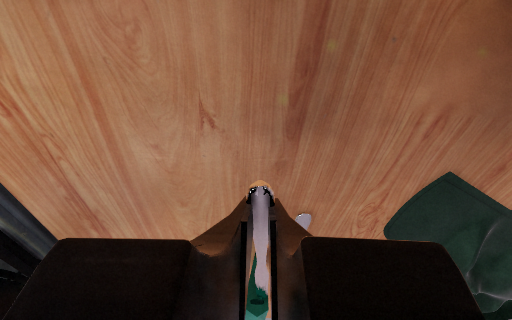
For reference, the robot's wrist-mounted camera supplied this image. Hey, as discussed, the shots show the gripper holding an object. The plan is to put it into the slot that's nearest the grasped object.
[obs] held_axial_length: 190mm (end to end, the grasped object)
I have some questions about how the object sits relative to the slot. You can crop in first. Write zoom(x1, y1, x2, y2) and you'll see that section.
zoom(210, 220, 310, 320)
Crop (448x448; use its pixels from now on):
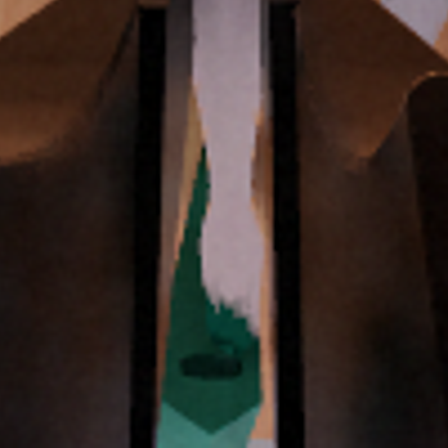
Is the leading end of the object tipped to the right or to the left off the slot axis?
right
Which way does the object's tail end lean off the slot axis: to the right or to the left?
left
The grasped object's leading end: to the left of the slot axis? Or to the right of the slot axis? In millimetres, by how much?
right, 4.2 mm
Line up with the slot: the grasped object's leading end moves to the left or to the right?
left
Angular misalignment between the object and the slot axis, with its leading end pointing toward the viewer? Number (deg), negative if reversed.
-3
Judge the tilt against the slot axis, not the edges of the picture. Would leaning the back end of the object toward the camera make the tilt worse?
Yes
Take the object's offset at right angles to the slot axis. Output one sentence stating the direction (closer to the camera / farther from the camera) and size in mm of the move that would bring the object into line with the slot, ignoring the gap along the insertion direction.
Move it 3.4 mm closer to the camera.
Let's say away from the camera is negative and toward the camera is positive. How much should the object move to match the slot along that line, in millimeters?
+3.4 mm
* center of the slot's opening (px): [211, 366]
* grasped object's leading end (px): [233, 352]
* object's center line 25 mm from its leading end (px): [233, 319]
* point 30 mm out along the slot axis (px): [222, 322]
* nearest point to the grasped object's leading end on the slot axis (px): [212, 362]
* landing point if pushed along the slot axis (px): [232, 357]
